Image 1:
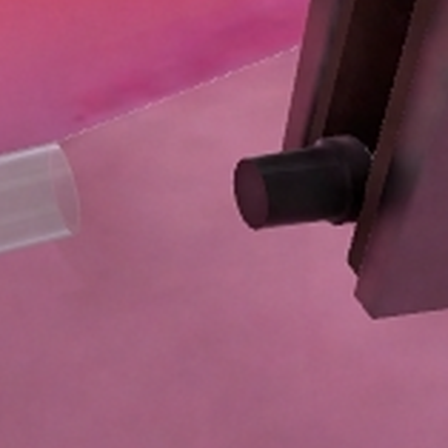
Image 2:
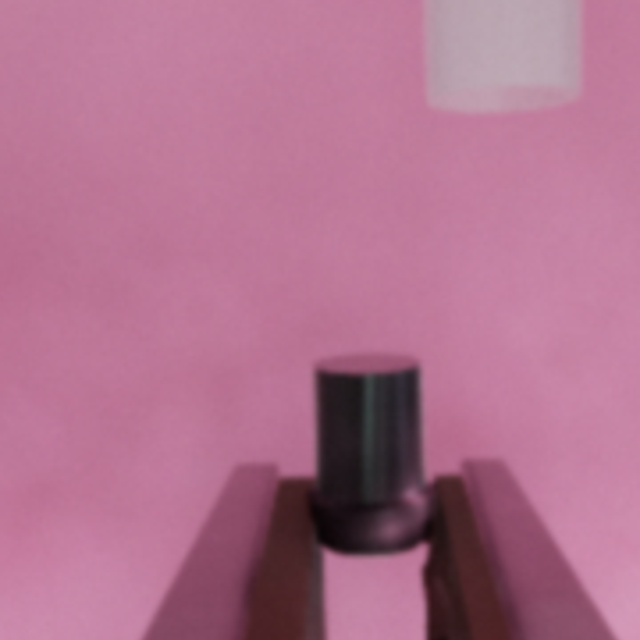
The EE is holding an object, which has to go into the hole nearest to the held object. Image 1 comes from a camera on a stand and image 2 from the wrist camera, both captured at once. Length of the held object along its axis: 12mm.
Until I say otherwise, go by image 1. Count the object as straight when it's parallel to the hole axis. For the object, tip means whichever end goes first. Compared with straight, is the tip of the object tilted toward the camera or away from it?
The tip is tilted 4° toward the camera.
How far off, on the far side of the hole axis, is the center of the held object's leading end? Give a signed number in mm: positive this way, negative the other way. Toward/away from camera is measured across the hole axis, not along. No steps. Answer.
-8.0
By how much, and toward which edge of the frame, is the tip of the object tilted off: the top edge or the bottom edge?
5° toward the top edge
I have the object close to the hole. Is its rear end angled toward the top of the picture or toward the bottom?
Bottom
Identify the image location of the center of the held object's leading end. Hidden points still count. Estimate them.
[250, 194]
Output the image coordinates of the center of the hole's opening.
[63, 188]
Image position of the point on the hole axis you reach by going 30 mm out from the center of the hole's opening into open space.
[334, 122]
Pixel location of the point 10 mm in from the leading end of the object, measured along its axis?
[342, 180]
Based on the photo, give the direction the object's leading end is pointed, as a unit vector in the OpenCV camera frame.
[-0.97, 0.11, -0.24]
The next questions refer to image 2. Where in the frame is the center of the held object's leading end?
[366, 363]
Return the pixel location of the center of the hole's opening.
[503, 99]
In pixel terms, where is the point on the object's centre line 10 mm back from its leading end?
[371, 511]
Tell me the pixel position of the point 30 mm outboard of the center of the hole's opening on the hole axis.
[508, 564]
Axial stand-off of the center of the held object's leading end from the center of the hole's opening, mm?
15.8 mm
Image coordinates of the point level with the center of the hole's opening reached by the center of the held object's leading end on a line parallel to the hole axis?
[355, 98]
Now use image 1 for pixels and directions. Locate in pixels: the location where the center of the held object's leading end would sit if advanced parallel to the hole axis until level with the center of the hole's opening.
[96, 232]
